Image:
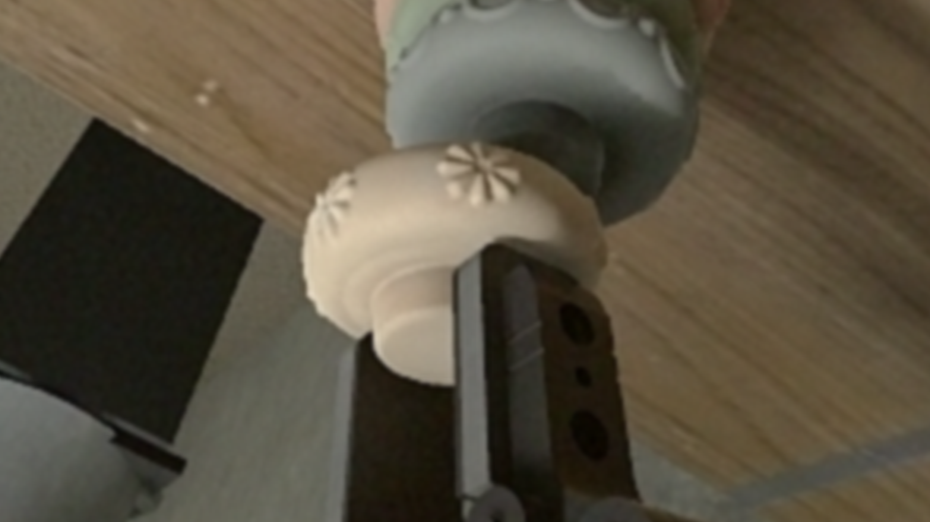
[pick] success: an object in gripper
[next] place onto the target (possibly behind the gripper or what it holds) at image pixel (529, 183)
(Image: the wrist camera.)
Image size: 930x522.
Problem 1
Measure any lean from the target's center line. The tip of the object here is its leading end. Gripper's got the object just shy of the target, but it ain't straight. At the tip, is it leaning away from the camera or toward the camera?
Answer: Toward

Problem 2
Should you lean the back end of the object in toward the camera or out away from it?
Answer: toward

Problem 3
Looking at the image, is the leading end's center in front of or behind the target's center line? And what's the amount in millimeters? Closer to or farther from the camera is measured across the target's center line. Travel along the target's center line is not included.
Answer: behind, 0.9 mm

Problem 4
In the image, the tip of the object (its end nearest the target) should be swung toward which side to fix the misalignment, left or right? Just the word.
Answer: right

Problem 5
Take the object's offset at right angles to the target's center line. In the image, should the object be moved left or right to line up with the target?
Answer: Right

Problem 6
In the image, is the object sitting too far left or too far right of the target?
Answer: Left
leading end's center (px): (451, 221)
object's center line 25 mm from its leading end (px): (451, 344)
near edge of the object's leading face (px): (463, 135)
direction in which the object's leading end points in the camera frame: [0.04, -0.78, 0.62]
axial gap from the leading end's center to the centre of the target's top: 12.1 mm
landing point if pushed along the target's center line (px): (460, 175)
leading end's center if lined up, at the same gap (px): (523, 230)
